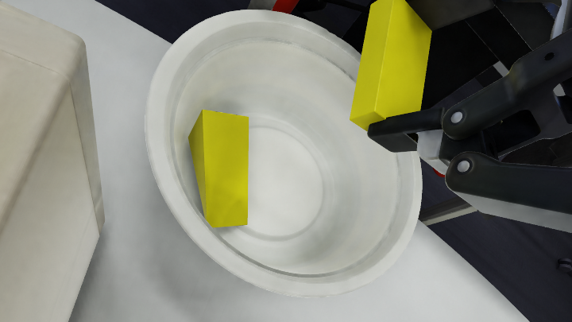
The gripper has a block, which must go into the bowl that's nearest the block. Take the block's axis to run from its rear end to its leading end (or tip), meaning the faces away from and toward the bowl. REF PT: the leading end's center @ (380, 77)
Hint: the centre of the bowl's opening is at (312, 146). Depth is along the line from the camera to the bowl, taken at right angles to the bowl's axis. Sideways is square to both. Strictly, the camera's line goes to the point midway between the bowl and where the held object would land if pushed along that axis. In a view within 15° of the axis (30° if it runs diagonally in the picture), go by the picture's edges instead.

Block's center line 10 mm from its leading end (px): (397, 70)
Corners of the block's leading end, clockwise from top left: (370, 4), (407, 42), (390, 147), (348, 120)
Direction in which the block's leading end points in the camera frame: [-0.67, 0.02, 0.74]
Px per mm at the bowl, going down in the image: 2.0
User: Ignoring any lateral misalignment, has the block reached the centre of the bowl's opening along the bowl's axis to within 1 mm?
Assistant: No
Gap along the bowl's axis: 3.6 cm
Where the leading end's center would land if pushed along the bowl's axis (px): (341, 113)
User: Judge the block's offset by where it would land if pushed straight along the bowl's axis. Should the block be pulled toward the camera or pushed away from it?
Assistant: pulled
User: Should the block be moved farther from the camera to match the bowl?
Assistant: No
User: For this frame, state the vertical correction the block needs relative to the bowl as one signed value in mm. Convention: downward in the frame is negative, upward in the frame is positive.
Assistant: -3 mm
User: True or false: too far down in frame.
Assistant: False
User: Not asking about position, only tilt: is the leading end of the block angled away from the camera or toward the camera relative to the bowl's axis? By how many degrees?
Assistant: Toward, 1.0°
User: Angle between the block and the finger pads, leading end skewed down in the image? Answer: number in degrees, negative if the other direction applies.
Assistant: 4.9
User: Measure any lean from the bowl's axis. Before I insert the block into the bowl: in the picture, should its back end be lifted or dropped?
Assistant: Lifted
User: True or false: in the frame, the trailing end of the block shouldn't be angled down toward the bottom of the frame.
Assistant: True
